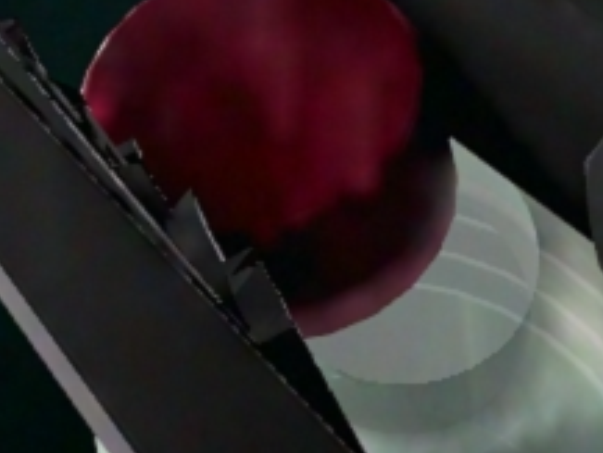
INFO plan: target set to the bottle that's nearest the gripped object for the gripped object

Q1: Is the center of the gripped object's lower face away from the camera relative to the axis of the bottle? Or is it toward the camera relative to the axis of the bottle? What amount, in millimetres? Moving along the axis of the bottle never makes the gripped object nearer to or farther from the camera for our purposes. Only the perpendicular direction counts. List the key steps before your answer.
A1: Bottom at [287, 196], bottle at [392, 245]
Gap along the axis ≈ 9.8 mm
Pushed straight on, it lands at [294, 249]
Its miss has a component of 0.3 px away from the camera
Scale that way ≈ 11.97 px/mm
Offset = 0.3 / 11.97 = 0.0 mm
Answer: 0.0 mm
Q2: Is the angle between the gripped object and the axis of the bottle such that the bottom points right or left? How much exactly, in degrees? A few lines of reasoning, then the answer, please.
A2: Bottom at [287, 196]
10 mm back along its center line: [257, 117]
If it were straight, that would be at [278, 136]
The difference has a component of 19.4 px left
At about 14.21 px/mm, that's 19.4 / 14.21 = 1.4 mm
Its top leans asin(1.4 / 10) = 8° that way, so its bottom points right
Answer: 8° right
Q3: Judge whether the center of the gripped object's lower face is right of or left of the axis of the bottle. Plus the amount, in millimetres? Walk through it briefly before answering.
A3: Bottom at [287, 196], bottle at [392, 245]
Gap along the axis ≈ 9.8 mm
Pushed straight on, it lands at [294, 249]
Its miss has a component of 97.7 px left
Scale that way ≈ 12.9 px/mm
Offset = 97.7 / 12.9 = 7.6 mm
Answer: 7.6 mm left
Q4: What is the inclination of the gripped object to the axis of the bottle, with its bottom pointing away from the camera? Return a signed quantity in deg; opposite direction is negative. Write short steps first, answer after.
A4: Bottom at [287, 196]
10 mm back along its center line: [257, 117]
If it were straight, that would be at [278, 136]
The difference has a component of 21.1 px away from the camera
At about 12.69 px/mm, that's 21.1 / 12.69 = 1.7 mm
Its top leans asin(1.7 / 10) = 10° that way, so its bottom points toward the camera
Answer: -10
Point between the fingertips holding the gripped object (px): [142, 5]
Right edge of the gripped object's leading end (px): [459, 174]
